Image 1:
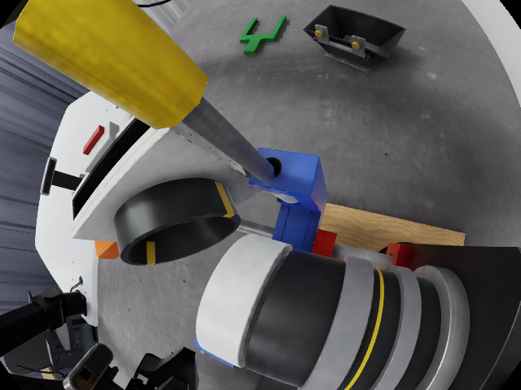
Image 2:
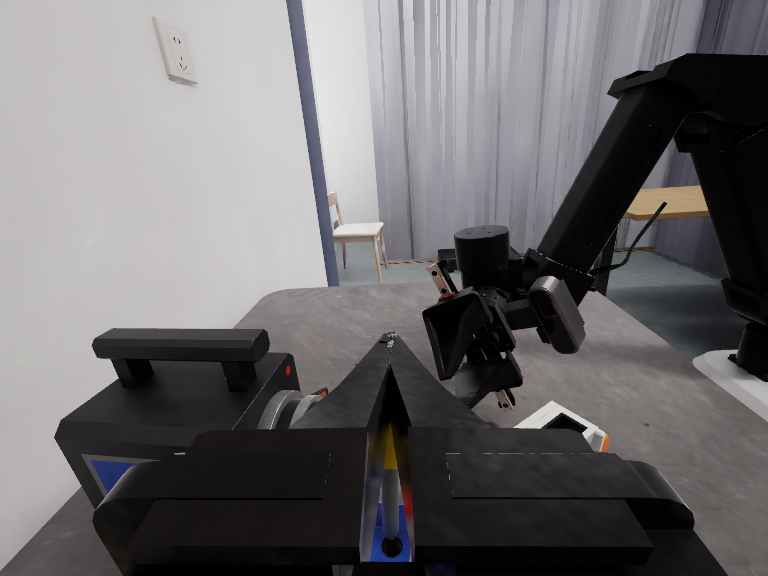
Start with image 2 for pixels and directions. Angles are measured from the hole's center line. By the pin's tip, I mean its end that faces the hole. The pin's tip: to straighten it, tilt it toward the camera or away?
Toward, by 2°.
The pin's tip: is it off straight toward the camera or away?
Away, by 2°.
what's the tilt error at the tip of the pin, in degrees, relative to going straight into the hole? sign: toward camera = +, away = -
-2°
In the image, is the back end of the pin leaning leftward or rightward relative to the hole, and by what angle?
Rightward, 3°
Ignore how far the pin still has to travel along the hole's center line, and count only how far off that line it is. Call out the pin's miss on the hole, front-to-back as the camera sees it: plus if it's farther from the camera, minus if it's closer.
+3.7 mm
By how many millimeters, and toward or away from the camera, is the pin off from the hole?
3.7 mm away from the camera.
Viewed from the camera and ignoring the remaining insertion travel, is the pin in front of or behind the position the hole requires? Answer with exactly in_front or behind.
behind
